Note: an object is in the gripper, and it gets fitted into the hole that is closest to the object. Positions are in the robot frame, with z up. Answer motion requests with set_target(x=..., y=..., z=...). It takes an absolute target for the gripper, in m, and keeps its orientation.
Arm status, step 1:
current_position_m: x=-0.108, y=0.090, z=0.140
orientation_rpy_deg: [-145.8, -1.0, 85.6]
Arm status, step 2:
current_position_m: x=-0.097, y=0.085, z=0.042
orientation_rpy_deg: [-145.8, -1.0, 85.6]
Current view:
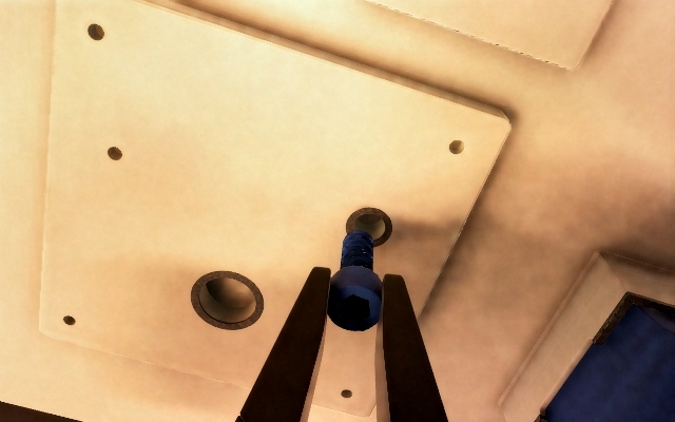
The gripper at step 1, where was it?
x=-0.108, y=0.090, z=0.140
